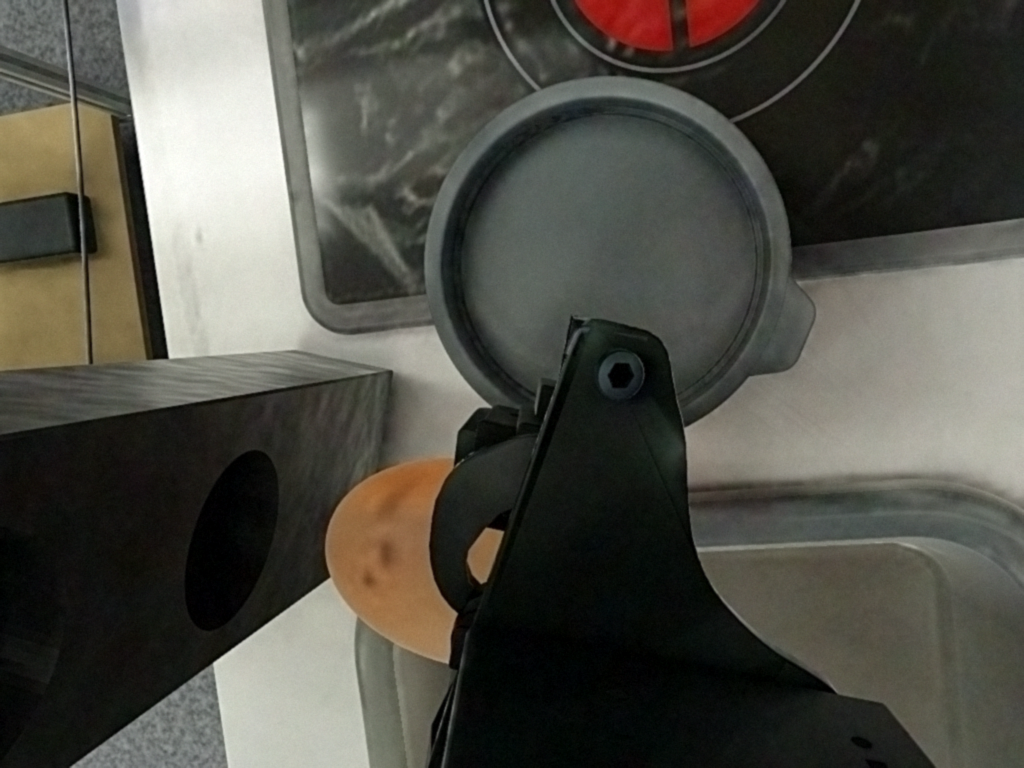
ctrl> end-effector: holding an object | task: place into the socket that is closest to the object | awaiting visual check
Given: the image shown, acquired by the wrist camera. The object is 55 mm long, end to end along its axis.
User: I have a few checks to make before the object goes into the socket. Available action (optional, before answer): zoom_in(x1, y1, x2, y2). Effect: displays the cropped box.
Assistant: zoom_in(100, 270, 590, 760)
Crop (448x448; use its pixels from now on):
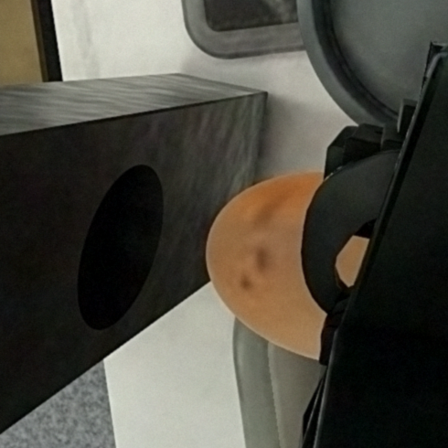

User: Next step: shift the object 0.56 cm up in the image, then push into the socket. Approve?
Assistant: Not yet. That move goes the wrong way. Tilt the object's back end 13 degrees towards the camera, pivoting on its leading end. Move the object 0.56 cm down in the image. Then slide it straight in.
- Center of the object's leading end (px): (208, 237)
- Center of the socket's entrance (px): (124, 246)
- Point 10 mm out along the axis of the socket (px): (170, 258)
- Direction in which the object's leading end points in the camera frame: [-0.97, -0.22, -0.04]
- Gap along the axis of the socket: 1.65 cm
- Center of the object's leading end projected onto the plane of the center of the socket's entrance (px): (132, 218)
